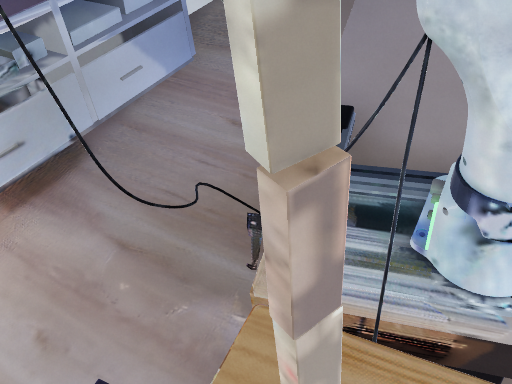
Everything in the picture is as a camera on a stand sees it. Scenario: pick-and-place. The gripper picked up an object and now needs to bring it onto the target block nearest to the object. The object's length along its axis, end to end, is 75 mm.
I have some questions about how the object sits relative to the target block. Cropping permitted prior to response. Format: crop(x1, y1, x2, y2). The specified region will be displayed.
crop(150, 0, 450, 300)
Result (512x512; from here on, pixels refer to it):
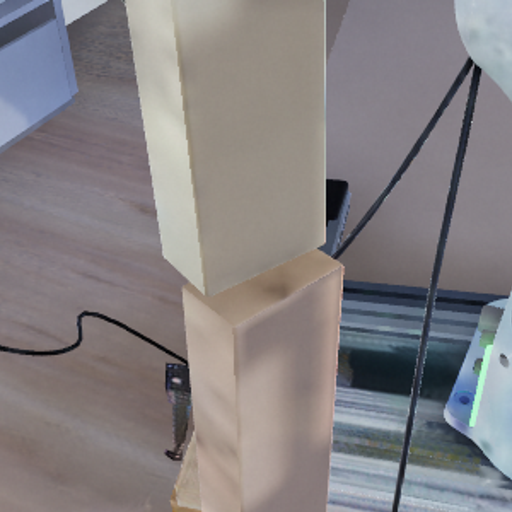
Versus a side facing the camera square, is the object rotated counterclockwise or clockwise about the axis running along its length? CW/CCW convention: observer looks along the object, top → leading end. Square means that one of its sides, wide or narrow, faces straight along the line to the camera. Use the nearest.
Counterclockwise
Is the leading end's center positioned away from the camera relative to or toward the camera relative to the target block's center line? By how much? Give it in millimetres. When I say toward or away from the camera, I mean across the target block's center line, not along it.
Away, 4.2 mm
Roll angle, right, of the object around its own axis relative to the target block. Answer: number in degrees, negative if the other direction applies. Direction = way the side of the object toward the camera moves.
-6
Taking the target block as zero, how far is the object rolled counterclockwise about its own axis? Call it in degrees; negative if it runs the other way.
-6
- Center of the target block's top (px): (262, 274)
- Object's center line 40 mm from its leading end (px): (230, 29)
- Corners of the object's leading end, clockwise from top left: (162, 257), (276, 208), (327, 245), (207, 300)
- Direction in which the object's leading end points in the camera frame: [0.10, 0.75, 0.65]
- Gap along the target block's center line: 2.1 mm
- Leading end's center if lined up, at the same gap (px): (262, 265)
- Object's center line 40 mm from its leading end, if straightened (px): (235, 30)
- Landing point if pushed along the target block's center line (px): (244, 260)
